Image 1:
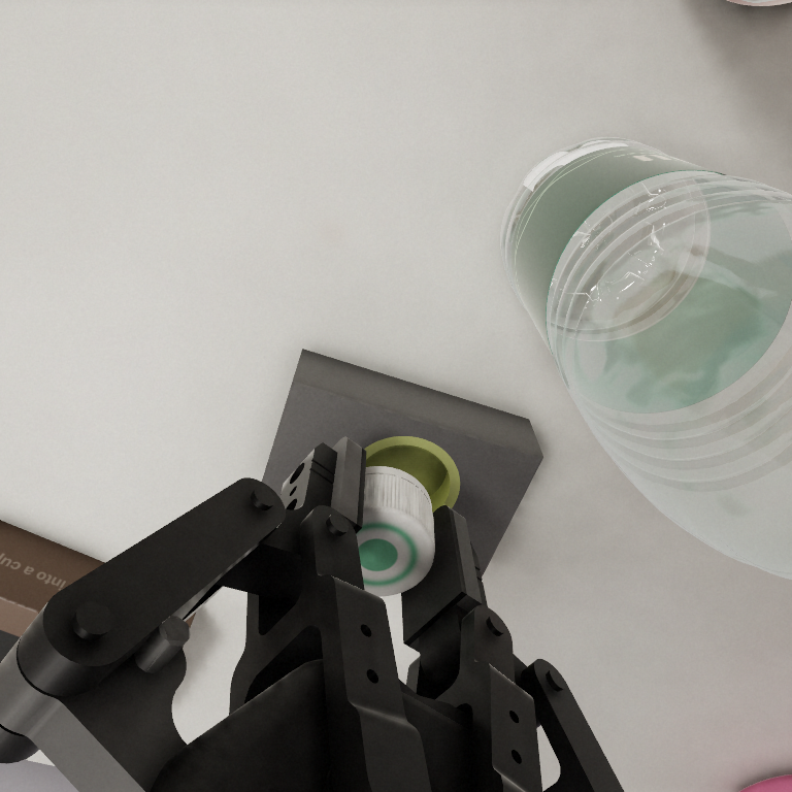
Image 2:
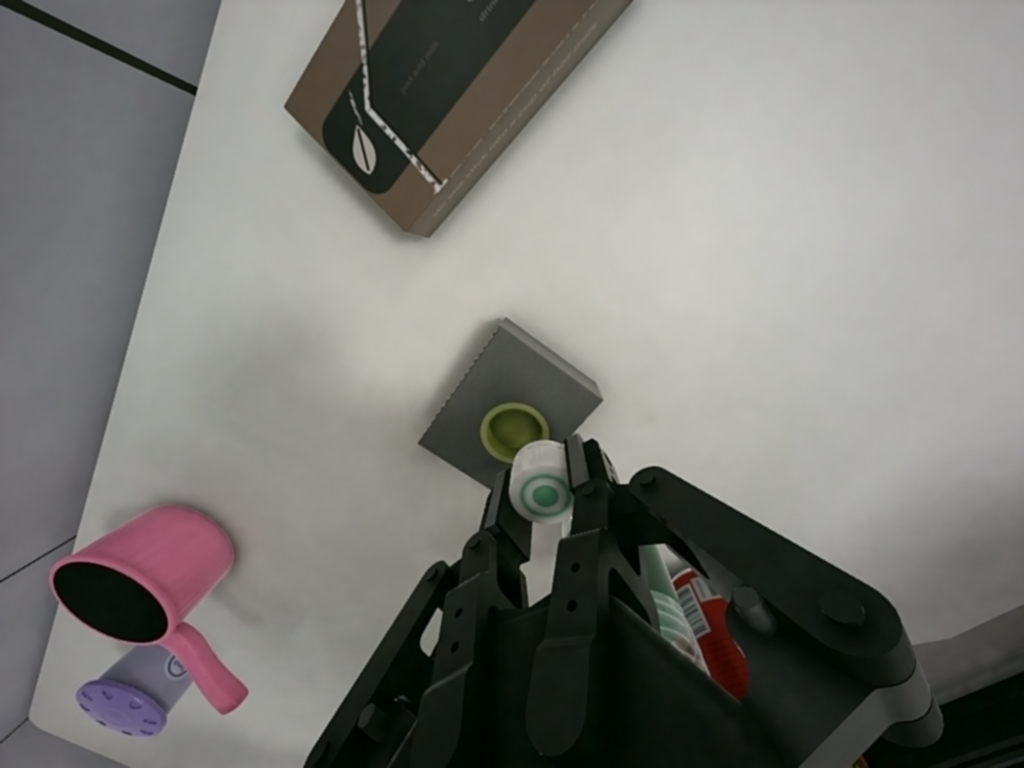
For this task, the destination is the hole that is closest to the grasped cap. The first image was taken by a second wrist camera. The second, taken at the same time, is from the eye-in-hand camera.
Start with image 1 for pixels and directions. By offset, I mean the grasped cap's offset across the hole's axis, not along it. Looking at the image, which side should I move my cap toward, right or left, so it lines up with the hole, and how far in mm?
Right, 7 mm
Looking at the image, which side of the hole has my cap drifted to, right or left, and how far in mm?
Left, 7 mm
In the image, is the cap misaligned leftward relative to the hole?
Yes
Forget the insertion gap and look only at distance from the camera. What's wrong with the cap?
Too close to the camera.
